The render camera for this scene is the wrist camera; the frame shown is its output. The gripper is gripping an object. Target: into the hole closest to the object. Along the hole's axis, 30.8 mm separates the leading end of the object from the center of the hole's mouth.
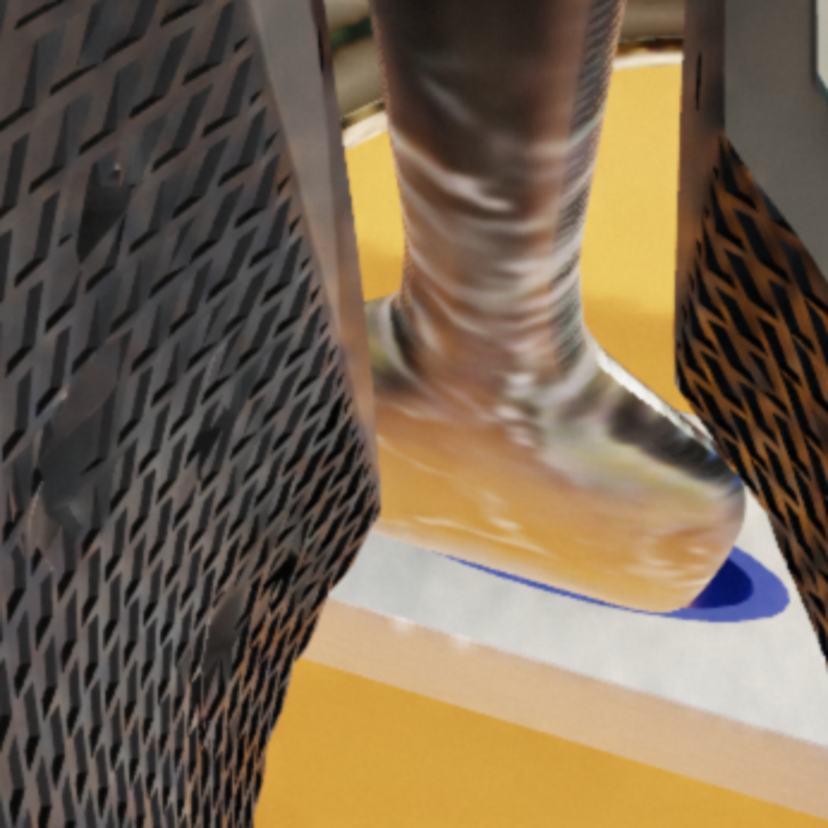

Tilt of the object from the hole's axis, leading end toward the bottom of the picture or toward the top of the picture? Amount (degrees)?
0°
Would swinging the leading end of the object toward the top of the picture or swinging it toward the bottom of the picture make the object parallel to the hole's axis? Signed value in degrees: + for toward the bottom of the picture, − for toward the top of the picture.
0
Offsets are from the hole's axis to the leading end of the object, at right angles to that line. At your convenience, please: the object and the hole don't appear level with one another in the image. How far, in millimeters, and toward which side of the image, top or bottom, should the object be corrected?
Toward the top, 10.2 mm
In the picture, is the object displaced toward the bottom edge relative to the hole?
Yes
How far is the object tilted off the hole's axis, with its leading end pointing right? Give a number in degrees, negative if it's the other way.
-1
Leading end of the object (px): [490, 567]
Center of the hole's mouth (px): [553, 534]
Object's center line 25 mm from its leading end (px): [490, 505]
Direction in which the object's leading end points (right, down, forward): [0.11, 0.32, 0.94]
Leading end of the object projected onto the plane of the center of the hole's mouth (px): [494, 627]
